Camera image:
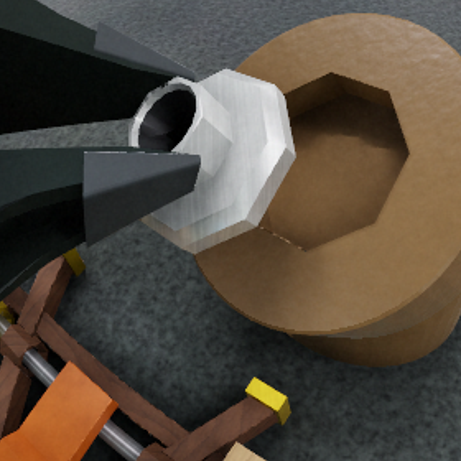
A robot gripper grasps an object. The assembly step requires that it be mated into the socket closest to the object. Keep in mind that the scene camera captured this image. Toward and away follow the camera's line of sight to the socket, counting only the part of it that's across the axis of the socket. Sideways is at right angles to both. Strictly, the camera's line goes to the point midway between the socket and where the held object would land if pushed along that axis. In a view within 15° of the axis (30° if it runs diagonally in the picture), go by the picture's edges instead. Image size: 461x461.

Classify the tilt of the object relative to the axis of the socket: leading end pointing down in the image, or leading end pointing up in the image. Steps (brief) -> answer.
Leading end at [214, 161]
20 mm back along its center line: [169, 126]
If it were straight, that would be at [167, 132]
The difference has a component of 6.0 px up in the image
At about 4.36 px/mm, that's 6.0 / 4.36 = 1.4 mm
Its tail end leans asin(1.4 / 20) = 4° that way, so its leading end points down in the image
So: down
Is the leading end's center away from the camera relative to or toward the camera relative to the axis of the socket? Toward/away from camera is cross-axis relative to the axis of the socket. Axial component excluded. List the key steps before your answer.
Leading end at [214, 161], socket at [317, 156]
Gap along the axis ≈ 20.6 mm
Pushed straight in, it lands at [253, 185]
Its miss has a component of 36.1 px away from the camera
Scale that way ≈ 2.79 px/mm
Offset = 36.1 / 2.79 = 12.9 mm
So: away
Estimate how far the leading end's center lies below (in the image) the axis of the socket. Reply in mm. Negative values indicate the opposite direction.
17.5
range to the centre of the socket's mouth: 14.8 cm
